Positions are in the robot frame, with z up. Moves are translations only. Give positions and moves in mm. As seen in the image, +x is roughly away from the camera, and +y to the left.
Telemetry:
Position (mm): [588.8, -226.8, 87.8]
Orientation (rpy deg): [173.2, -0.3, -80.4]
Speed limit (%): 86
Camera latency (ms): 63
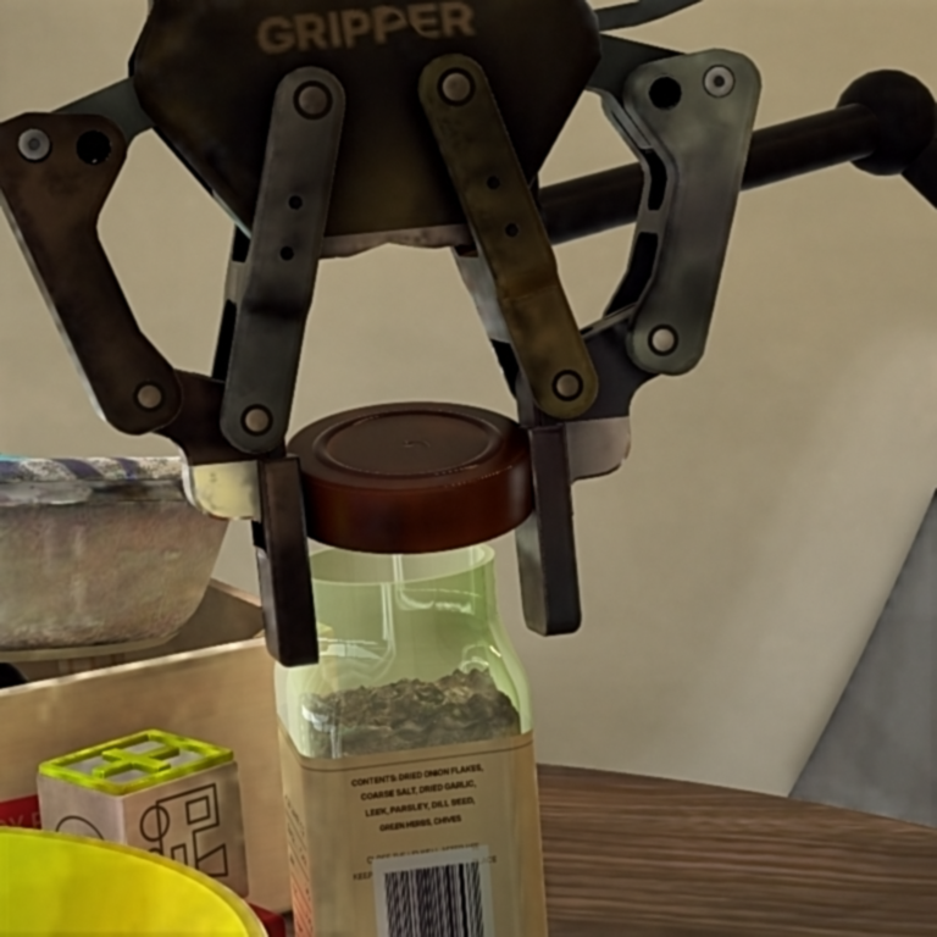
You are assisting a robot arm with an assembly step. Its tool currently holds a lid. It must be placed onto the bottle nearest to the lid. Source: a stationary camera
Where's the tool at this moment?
[588.8, -226.8, 87.8]
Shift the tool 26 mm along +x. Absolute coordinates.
[614.8, -226.8, 87.8]
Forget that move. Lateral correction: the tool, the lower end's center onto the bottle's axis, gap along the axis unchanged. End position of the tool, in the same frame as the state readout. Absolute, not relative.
[595.8, -222.2, 87.8]
